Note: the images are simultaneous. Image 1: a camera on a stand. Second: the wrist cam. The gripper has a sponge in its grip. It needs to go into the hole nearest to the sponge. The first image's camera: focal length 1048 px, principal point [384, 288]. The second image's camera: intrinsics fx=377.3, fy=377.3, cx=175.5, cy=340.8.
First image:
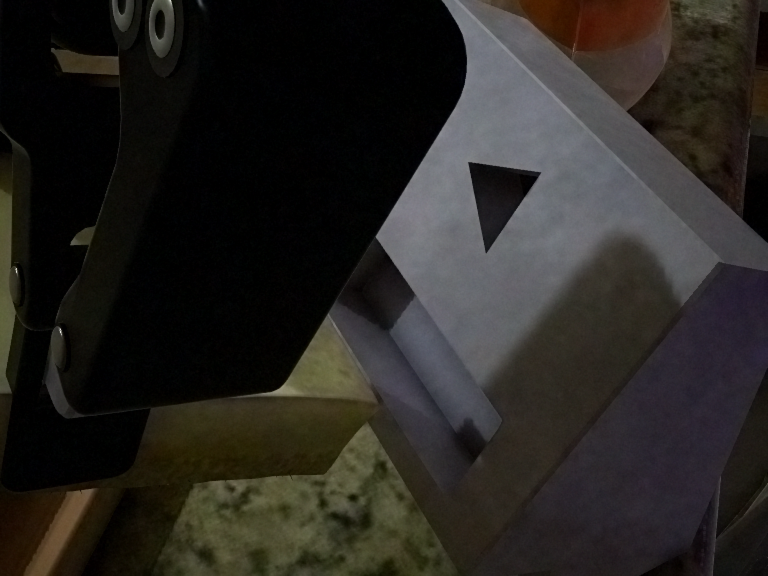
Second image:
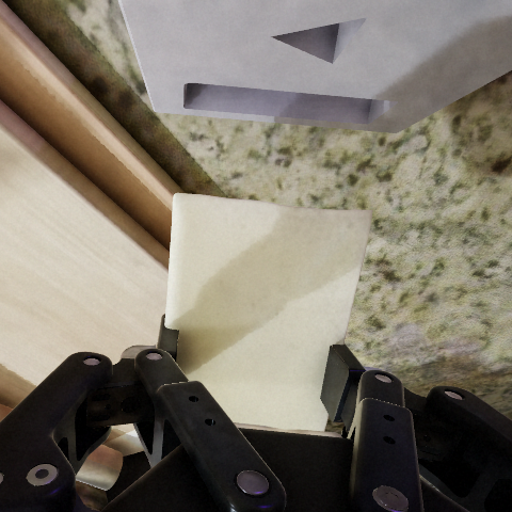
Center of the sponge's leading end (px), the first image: [287, 317]
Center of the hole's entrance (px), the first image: [398, 345]
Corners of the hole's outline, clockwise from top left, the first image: [356, 210], [506, 419], [445, 500], [311, 286]
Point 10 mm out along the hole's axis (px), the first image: [366, 343]
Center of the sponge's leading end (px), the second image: [267, 203]
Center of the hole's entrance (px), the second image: [282, 104]
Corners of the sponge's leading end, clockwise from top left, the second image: [173, 191], [375, 209], [348, 213], [176, 198]
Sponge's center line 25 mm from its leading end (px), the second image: [258, 271]
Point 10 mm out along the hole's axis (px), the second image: [278, 135]
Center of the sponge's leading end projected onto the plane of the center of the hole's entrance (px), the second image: [283, 99]
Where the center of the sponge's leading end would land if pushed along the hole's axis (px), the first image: [406, 327]
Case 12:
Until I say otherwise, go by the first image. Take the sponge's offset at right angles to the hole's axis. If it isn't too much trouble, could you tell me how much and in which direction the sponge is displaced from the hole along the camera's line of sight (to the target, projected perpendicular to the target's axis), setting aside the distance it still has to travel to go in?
2.5 mm toward the camera
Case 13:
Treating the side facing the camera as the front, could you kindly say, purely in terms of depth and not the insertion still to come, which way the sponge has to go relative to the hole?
Toward the back
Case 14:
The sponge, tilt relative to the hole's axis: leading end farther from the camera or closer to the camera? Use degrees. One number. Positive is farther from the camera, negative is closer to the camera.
0
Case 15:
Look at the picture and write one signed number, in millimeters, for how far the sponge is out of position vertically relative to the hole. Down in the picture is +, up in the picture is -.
-4.4 mm
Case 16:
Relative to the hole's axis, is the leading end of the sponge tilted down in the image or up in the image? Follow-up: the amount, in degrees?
1 deg up
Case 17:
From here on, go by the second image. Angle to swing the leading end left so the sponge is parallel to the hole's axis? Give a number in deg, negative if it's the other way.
0
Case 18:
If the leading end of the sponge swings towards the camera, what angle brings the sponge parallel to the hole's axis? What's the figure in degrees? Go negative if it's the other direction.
-1
